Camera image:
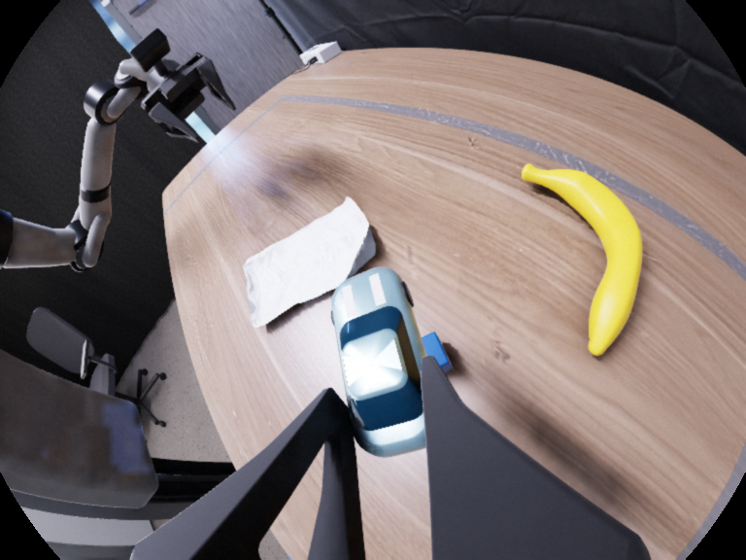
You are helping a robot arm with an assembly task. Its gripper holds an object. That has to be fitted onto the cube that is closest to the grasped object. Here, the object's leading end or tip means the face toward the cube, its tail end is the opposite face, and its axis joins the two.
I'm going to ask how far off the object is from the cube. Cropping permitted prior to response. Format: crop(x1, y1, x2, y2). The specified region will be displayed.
crop(290, 270, 530, 510)
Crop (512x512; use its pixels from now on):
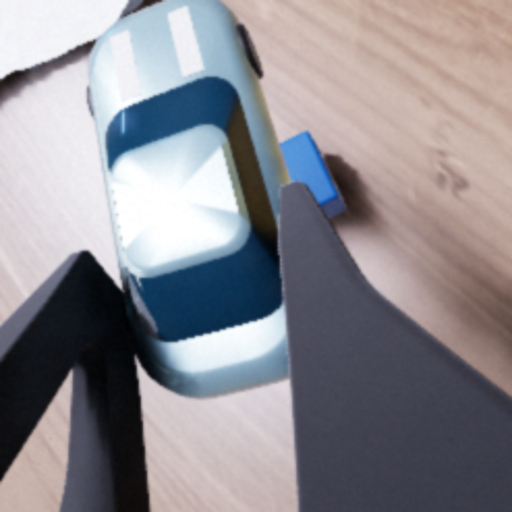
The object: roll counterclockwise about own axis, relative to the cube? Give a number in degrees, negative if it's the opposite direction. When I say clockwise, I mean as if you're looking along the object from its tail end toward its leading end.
-7
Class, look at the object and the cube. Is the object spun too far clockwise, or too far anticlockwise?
clockwise
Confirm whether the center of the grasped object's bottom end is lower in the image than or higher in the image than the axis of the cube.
Lower
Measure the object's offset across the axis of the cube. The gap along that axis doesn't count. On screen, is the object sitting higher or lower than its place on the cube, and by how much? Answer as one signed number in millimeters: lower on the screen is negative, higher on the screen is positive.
-23.0 mm
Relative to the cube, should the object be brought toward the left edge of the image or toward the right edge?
It should be brought toward the left edge.
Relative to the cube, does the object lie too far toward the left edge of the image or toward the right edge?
It lies too far toward the right edge.
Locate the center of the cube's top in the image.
(287, 179)
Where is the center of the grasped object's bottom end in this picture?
(208, 190)
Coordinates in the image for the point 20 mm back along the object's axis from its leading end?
(165, 157)
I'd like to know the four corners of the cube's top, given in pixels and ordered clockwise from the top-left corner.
(237, 162), (307, 127), (340, 195), (266, 231)
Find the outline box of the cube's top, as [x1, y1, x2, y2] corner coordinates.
[237, 127, 340, 231]
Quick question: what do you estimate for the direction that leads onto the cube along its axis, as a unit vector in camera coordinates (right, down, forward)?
[0.37, 0.45, 0.81]
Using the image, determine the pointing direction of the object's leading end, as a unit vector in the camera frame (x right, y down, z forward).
[0.37, 0.49, 0.79]
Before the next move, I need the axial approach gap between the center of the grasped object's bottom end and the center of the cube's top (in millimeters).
88.0 mm
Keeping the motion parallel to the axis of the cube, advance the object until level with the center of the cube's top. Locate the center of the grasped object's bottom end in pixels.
(299, 248)
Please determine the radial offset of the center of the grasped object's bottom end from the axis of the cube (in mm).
23.2 mm
